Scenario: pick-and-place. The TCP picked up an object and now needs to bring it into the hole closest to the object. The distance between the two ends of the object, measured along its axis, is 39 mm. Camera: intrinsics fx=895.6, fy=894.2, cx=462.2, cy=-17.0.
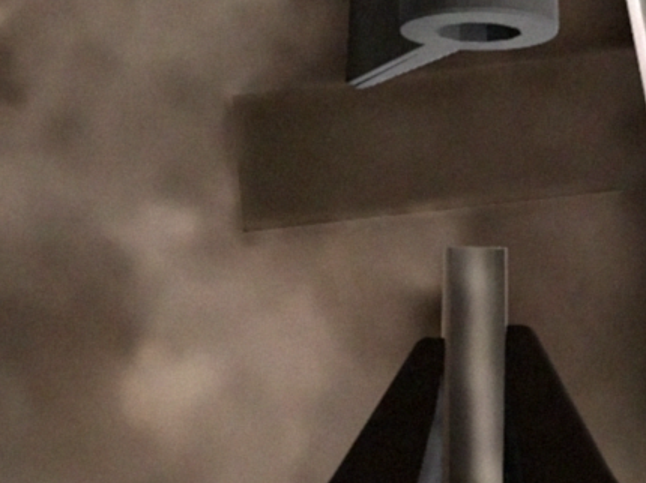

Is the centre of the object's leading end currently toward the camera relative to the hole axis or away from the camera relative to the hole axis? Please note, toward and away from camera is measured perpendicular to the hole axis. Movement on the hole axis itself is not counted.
away

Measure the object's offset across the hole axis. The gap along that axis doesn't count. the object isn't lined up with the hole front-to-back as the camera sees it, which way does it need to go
forward, toward the camera

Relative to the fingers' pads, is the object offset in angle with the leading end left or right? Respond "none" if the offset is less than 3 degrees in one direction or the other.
none

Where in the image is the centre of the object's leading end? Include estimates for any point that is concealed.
(475, 247)

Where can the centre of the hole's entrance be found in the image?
(478, 32)

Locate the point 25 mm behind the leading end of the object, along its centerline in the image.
(473, 468)

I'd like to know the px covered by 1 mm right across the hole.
7.6

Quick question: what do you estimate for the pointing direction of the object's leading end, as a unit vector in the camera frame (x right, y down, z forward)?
[0.01, -0.96, 0.26]

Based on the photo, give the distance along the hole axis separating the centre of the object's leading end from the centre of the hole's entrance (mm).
27 mm

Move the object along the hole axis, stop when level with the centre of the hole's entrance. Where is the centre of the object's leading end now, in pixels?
(477, 35)

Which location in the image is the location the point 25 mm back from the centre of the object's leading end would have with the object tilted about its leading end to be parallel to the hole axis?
(473, 470)
